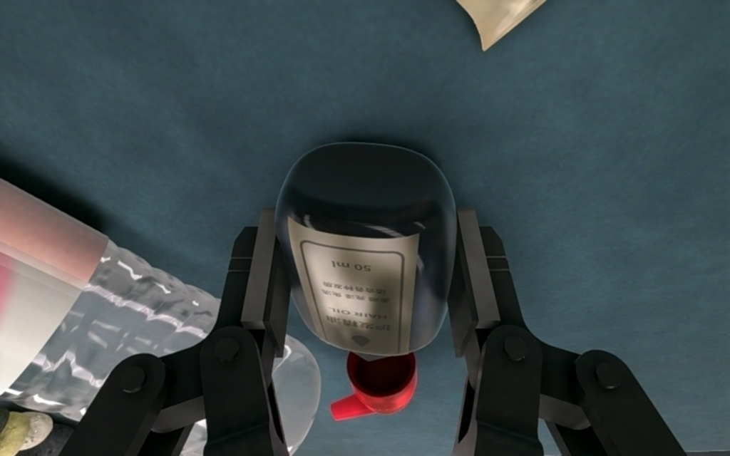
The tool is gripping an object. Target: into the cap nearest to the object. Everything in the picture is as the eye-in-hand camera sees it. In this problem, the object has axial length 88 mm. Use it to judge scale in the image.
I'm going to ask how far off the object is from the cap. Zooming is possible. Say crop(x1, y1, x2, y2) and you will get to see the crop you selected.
crop(190, 146, 500, 456)
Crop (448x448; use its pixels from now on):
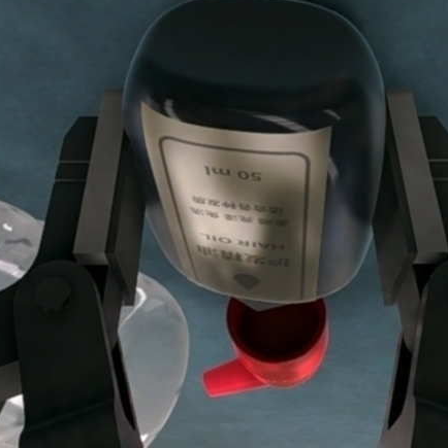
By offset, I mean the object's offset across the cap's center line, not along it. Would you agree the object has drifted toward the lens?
No
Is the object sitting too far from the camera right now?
Yes
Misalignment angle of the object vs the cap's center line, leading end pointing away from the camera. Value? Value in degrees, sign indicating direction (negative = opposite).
5
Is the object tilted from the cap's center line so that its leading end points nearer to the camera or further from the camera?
further
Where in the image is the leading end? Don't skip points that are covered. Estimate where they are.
(265, 265)
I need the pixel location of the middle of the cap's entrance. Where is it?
(275, 312)
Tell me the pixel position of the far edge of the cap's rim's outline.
(266, 273)
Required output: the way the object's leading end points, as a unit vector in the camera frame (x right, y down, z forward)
[0.05, 0.60, 0.80]
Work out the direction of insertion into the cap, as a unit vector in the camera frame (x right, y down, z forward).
[0.12, 0.66, 0.74]
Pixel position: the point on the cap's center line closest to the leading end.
(266, 270)
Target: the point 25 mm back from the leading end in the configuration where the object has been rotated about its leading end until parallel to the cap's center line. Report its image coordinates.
(254, 218)
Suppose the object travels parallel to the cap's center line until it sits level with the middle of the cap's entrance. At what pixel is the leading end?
(274, 307)
